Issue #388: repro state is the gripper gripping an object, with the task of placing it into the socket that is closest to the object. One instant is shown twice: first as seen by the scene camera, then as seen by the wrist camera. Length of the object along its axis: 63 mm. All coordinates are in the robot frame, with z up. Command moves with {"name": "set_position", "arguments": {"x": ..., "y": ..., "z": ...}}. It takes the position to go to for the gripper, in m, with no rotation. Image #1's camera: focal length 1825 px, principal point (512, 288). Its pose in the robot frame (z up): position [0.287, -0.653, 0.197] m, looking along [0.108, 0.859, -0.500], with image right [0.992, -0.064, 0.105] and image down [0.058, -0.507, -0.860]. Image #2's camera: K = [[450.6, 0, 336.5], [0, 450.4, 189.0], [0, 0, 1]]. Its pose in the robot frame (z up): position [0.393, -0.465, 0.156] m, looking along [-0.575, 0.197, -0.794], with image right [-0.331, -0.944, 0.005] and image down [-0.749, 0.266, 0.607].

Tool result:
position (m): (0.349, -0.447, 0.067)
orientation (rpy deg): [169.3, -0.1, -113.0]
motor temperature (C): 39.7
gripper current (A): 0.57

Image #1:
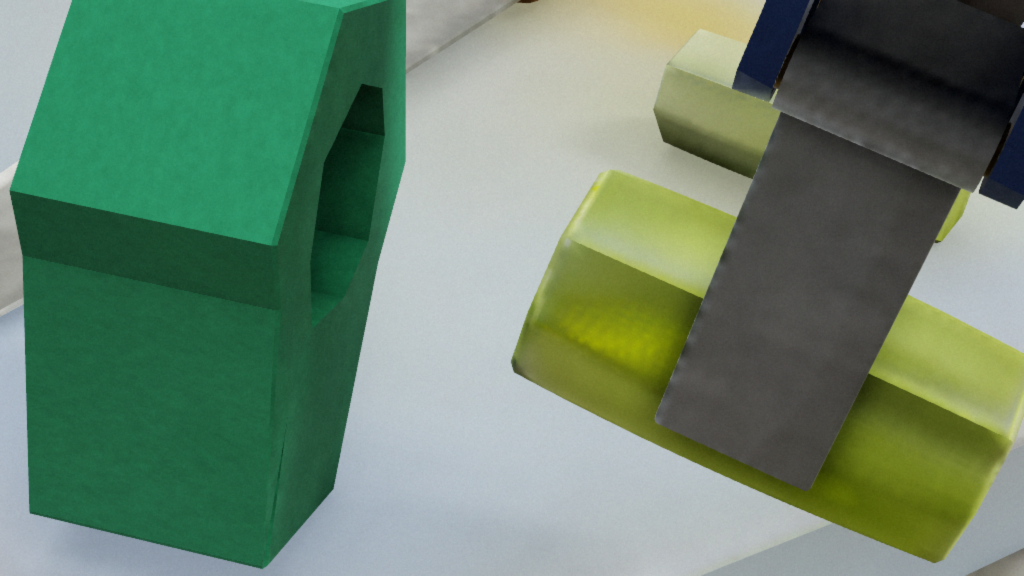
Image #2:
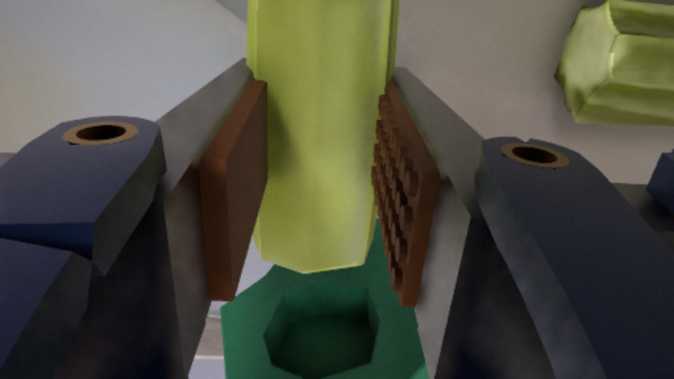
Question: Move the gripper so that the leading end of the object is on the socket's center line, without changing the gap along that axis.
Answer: {"name": "set_position", "arguments": {"x": 0.349, "y": -0.447, "z": 0.070}}
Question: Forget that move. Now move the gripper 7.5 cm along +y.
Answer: {"name": "set_position", "arguments": {"x": 0.349, "y": -0.372, "z": 0.067}}
